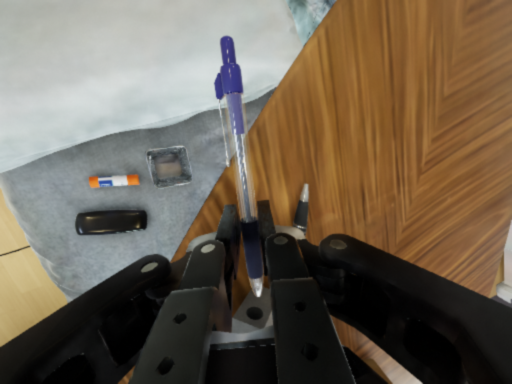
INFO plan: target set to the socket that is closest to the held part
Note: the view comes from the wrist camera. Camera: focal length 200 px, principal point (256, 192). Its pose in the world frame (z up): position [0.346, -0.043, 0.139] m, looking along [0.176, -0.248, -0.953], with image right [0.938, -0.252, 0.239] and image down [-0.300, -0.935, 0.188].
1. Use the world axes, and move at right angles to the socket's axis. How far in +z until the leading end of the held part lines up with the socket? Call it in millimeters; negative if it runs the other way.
+2.5
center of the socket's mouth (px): (254, 313)
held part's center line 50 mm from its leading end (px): (250, 228)
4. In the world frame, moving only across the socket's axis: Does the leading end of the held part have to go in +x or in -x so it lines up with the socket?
-x
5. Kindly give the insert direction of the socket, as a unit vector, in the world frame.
[-0.35, -0.94, 0.00]
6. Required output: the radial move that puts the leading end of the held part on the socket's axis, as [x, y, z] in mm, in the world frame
[-1.9, 0.7, 2.5]
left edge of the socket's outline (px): (246, 311)
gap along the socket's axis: 11.3 mm
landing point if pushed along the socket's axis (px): (256, 309)
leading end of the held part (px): (258, 294)
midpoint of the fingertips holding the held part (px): (249, 218)
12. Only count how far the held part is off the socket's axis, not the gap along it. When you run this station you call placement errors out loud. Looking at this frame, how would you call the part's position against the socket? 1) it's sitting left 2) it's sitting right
2
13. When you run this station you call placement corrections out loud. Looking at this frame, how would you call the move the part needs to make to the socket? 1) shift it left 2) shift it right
1
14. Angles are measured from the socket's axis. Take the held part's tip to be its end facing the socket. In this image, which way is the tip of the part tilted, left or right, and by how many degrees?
Right, 10 degrees
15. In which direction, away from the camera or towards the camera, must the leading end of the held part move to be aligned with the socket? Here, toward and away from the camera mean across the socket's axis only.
towards
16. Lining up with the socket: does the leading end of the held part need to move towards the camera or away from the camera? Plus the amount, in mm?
towards, 3.0 mm
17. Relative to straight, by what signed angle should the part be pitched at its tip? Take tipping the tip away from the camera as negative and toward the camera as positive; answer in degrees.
+10°
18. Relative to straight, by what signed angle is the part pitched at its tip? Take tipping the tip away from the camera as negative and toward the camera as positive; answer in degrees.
-10°
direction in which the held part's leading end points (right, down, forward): [0.10, 0.94, 0.33]
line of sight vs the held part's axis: 44 deg
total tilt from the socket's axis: 14 deg
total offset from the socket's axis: 3.2 mm
